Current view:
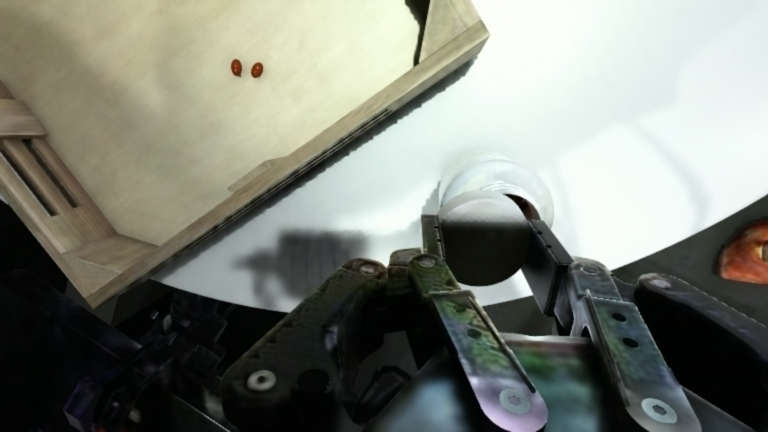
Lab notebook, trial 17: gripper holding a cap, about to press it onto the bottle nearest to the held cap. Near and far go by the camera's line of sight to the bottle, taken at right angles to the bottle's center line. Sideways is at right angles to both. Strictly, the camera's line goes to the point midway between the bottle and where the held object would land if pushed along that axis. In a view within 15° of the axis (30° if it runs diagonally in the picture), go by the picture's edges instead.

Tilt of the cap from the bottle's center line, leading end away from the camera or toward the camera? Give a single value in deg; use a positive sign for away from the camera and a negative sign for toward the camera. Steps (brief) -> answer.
If it were straight, the cap would be seen about 17° from end-on
It's seen about 28° from end-on
Its rear end leans 28 - 17 = 11° away from the camera, so its leading end points toward the camera
Answer: -11

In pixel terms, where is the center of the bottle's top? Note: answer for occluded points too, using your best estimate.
(504, 228)

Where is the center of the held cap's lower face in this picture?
(477, 233)

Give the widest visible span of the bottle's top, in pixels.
81 px

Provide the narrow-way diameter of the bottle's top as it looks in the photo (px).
75 px

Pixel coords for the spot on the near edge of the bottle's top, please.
(486, 194)

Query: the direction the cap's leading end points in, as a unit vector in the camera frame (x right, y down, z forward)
[0.04, -0.40, 0.92]

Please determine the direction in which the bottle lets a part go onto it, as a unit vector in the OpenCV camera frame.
[0.12, -0.23, 0.97]

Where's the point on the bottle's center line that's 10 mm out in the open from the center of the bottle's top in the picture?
(508, 234)

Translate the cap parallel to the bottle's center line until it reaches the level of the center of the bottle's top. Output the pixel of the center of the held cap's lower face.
(476, 229)
